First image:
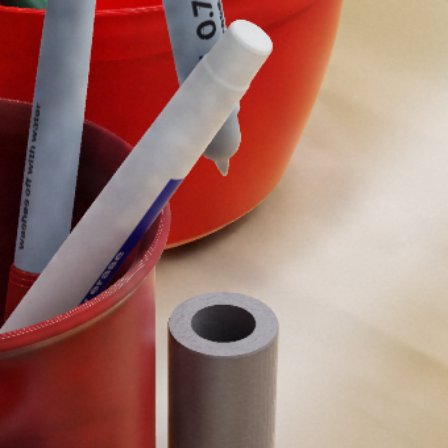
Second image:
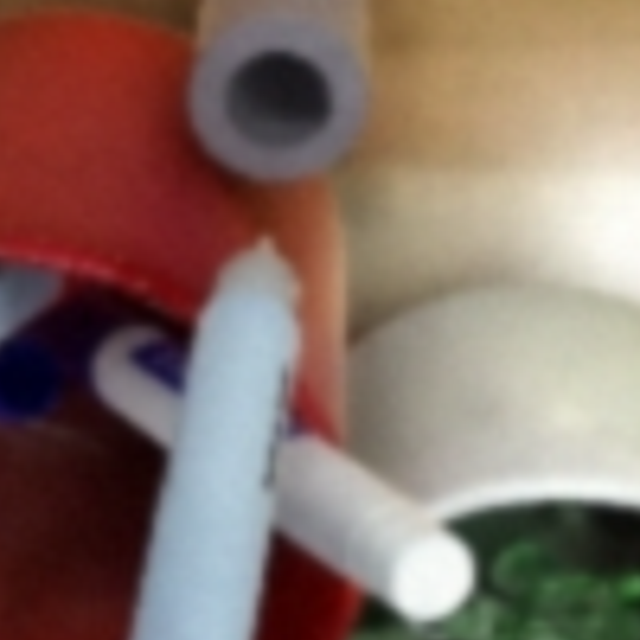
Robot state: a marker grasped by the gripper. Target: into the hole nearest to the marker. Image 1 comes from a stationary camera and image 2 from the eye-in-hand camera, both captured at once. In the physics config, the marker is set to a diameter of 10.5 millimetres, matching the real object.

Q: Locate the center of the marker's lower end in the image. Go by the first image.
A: (224, 174)
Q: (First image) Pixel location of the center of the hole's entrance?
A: (223, 323)
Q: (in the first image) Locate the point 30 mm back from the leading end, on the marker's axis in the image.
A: (199, 43)
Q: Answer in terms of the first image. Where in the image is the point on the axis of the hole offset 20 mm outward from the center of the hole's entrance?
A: (224, 240)
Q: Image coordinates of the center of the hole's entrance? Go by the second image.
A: (278, 101)
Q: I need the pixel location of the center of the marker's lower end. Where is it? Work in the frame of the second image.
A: (266, 240)
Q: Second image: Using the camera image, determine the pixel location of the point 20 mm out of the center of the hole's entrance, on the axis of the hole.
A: (273, 175)
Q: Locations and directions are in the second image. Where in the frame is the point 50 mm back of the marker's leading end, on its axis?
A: (200, 591)
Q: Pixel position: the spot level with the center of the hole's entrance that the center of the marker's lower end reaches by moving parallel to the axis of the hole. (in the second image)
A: (275, 101)
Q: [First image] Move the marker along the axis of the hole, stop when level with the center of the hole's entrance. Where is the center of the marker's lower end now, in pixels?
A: (222, 322)
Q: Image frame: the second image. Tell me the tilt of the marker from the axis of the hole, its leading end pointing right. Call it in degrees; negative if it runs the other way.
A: 4
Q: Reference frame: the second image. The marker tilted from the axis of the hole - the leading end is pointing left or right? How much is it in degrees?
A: right, 4°
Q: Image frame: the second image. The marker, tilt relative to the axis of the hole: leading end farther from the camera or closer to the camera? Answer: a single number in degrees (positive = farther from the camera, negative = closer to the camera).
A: -9
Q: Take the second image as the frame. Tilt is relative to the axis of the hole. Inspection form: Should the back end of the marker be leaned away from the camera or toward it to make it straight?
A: The back end should be leaned 9° toward the camera.
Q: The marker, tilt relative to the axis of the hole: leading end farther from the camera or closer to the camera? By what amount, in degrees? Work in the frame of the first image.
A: farther, 4°
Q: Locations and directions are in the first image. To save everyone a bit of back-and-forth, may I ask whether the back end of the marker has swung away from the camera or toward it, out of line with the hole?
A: Toward
